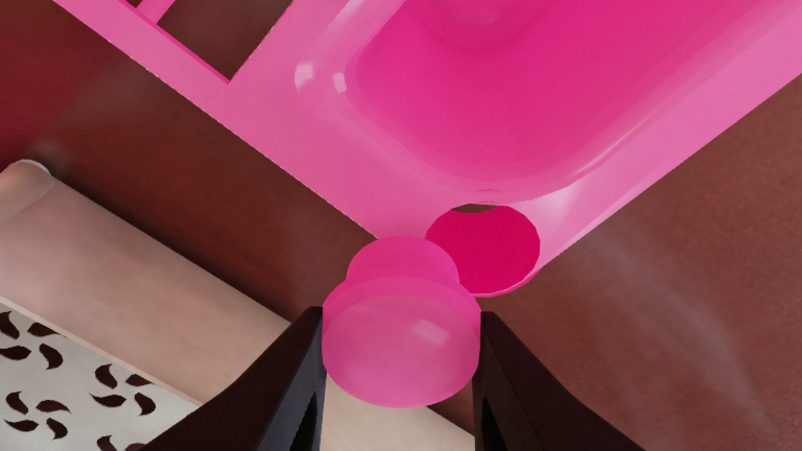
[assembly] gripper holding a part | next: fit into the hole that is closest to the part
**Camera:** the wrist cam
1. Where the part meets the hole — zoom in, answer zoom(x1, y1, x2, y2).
zoom(150, 1, 600, 451)
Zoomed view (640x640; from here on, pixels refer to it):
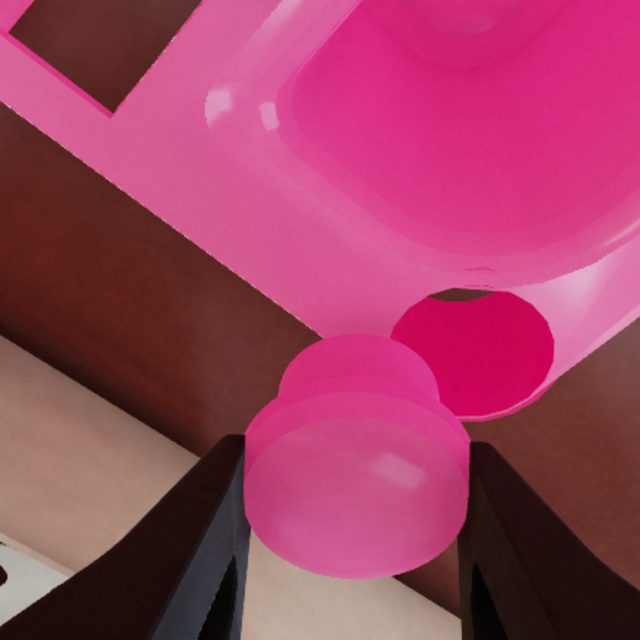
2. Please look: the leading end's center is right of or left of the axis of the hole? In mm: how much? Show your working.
Leading end at [358, 398], hole at [470, 353]
Gap along the axis ≈ 9.0 mm
Pushed straight in, it lands at [360, 359]
Its miss has a component of 109.8 px left
Scale that way ≈ 6.91 px/mm
Offset = 109.8 / 6.91 = 15.9 mm
Answer: 15.9 mm left
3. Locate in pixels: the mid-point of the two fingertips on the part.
[356, 476]
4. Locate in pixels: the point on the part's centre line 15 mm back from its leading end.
[356, 474]
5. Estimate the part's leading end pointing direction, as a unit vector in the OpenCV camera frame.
[0.02, -0.56, 0.83]
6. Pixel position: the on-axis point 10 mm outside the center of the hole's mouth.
[475, 397]
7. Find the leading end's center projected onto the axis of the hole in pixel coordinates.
[474, 393]
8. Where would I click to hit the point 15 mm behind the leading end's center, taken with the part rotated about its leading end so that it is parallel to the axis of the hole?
[355, 475]
